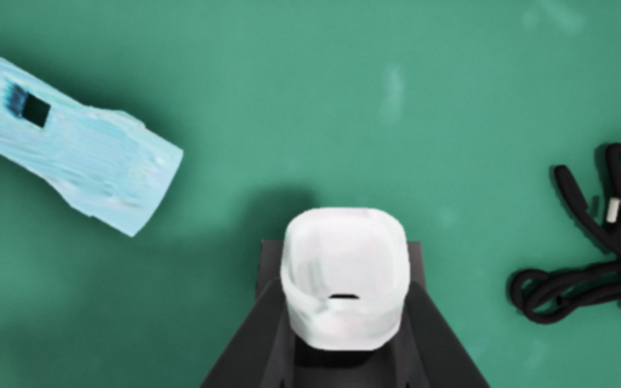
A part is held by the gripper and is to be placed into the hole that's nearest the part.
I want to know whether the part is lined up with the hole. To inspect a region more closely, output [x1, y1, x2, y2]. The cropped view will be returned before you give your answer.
[270, 158, 500, 388]
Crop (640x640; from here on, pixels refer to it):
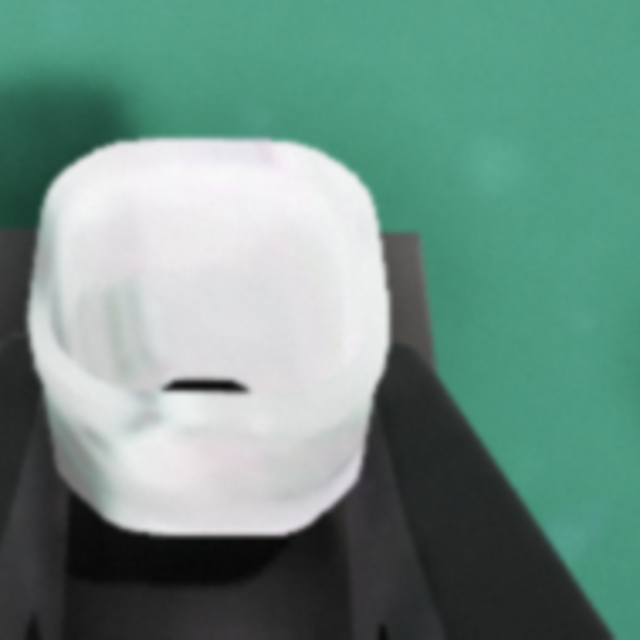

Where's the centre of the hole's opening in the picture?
(159, 444)

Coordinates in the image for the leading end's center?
(206, 422)

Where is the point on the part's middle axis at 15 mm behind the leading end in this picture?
(207, 277)

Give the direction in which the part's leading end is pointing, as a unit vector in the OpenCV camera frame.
[0.05, 0.73, 0.68]

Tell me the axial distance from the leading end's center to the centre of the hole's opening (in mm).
11 mm

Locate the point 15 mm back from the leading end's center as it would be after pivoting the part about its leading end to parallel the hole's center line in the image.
(207, 315)

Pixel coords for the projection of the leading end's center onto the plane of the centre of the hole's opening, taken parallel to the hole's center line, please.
(205, 482)

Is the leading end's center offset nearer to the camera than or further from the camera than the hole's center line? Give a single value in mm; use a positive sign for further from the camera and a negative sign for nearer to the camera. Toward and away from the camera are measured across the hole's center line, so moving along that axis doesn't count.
-3

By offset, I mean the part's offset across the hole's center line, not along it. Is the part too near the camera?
Yes

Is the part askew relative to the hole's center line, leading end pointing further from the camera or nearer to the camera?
Nearer

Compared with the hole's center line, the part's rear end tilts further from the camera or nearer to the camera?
Further
